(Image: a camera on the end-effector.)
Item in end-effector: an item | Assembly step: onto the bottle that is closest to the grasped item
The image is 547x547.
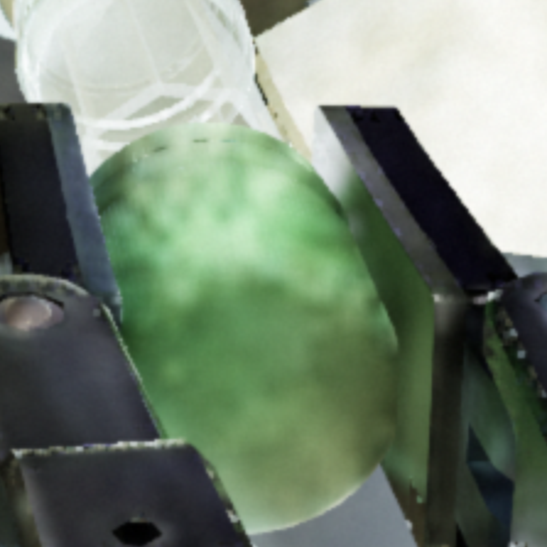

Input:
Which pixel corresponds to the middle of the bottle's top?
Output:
[177, 173]

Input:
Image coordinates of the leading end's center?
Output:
[200, 246]

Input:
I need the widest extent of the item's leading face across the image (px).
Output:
283 px

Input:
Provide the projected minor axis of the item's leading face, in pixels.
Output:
244 px

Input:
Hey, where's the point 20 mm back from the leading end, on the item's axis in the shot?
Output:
[242, 385]

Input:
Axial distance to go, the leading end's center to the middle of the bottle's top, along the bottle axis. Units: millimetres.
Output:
10.9 mm

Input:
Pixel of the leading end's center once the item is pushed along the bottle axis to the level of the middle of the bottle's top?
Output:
[174, 175]

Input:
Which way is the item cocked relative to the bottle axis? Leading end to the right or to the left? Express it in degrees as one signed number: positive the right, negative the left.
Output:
1.7

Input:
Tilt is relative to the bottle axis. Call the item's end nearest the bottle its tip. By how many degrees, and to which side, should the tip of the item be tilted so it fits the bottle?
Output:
1.7° to the left

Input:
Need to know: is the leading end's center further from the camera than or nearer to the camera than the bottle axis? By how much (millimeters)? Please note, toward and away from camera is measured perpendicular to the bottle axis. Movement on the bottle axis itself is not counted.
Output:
Further, 0.1 mm

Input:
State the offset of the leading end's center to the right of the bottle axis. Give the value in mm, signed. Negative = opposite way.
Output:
-0.3

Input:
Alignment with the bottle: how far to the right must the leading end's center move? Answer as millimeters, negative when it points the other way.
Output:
0.3

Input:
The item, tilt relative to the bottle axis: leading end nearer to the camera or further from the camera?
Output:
Further

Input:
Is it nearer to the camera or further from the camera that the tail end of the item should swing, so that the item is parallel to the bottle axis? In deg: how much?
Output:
Further, 6.2°
